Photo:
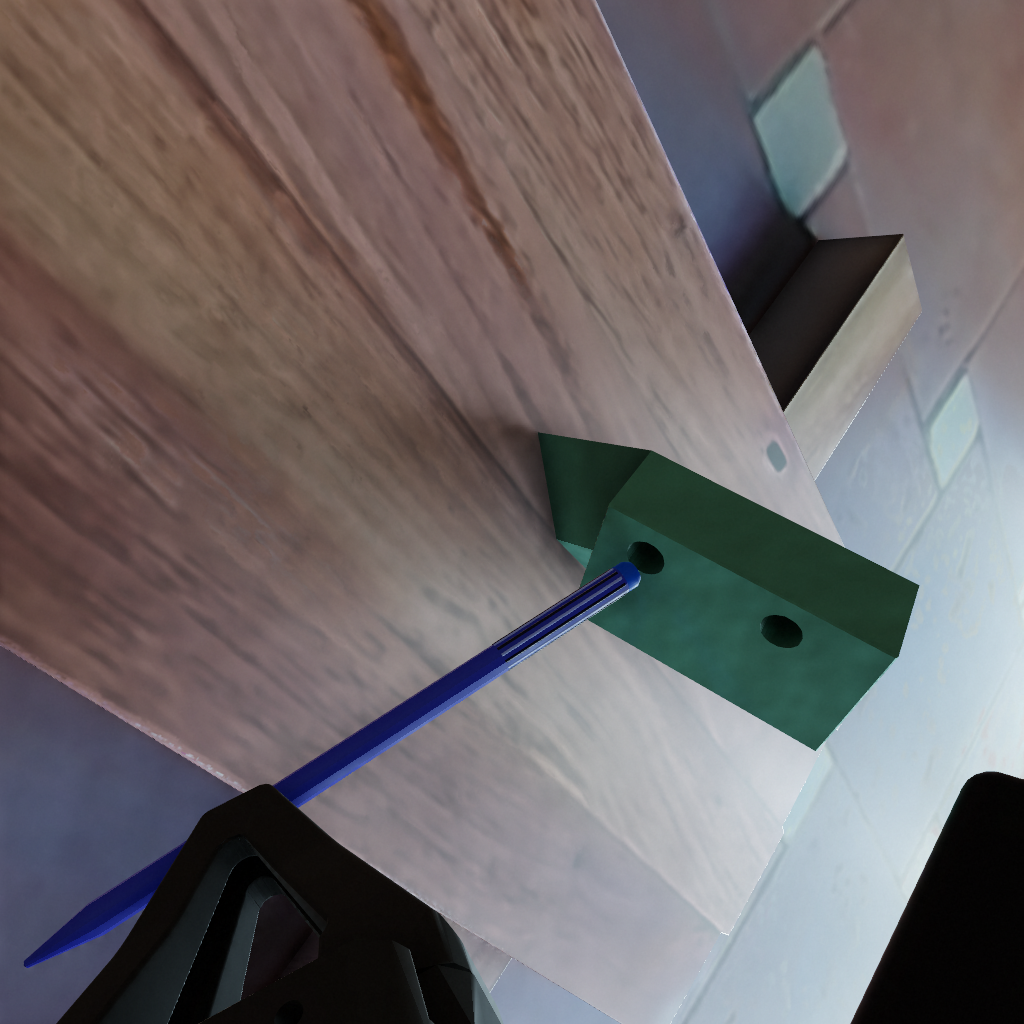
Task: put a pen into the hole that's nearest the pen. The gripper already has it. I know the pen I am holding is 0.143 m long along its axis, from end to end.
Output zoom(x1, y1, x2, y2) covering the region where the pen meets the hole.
zoom(550, 500, 720, 670)
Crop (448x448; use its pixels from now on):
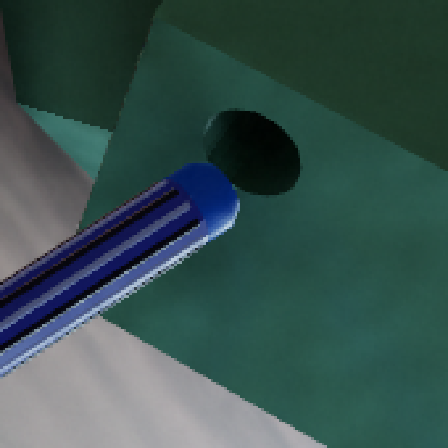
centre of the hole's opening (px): x=251, y=153
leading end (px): x=221, y=187
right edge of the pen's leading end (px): x=244, y=218
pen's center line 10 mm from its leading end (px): x=130, y=246
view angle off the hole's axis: 45°
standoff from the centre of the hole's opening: 3.4 mm
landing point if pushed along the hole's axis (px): x=237, y=164
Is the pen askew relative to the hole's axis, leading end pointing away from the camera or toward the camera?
toward
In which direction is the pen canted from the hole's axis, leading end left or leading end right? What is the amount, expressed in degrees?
21° right
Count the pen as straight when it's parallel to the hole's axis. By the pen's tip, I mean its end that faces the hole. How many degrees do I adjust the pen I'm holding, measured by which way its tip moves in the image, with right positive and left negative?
-21°
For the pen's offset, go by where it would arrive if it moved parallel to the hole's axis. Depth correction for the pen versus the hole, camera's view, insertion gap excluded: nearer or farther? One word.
nearer
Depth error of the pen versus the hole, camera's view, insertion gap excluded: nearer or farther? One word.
farther
